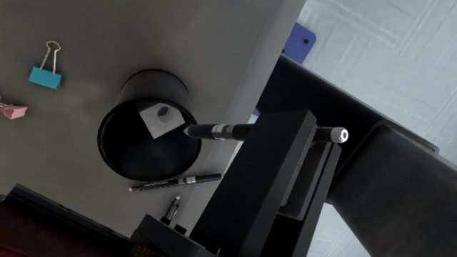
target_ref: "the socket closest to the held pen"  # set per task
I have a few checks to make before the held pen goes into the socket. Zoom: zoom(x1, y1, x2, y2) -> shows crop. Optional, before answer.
zoom(120, 70, 220, 170)
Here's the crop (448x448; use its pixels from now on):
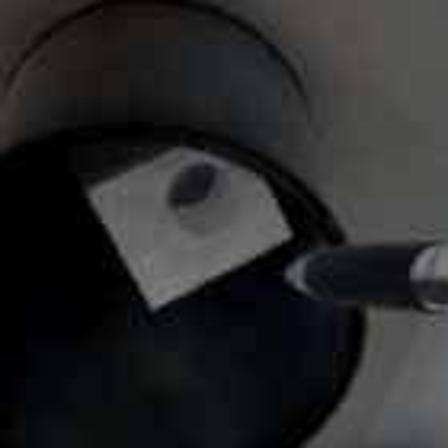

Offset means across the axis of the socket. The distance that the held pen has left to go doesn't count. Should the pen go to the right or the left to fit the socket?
It should go to the left.

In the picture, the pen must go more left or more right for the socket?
More left

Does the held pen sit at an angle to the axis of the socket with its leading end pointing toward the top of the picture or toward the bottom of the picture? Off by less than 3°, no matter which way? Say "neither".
down

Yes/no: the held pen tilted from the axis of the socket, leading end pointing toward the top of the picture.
no

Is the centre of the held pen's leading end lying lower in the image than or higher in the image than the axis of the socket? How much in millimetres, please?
lower, 6.0 mm

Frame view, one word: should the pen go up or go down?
up

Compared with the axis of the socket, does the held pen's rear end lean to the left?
no

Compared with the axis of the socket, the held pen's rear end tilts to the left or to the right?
right

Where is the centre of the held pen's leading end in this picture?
x=291, y=274

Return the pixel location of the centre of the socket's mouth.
x=204, y=199

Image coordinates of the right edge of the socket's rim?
x=242, y=196

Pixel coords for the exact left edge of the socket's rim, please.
x=166, y=203

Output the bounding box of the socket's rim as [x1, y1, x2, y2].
[166, 162, 241, 235]

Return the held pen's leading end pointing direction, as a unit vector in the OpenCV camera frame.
[-0.56, 0.00, 0.83]

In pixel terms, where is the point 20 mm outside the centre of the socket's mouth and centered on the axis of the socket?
x=224, y=221

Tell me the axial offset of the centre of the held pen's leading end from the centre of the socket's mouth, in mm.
41.3 mm

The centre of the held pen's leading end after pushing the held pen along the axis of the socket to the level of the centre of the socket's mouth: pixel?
x=241, y=223

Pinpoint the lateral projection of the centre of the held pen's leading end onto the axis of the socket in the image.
x=248, y=247

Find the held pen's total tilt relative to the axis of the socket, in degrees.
17.5°
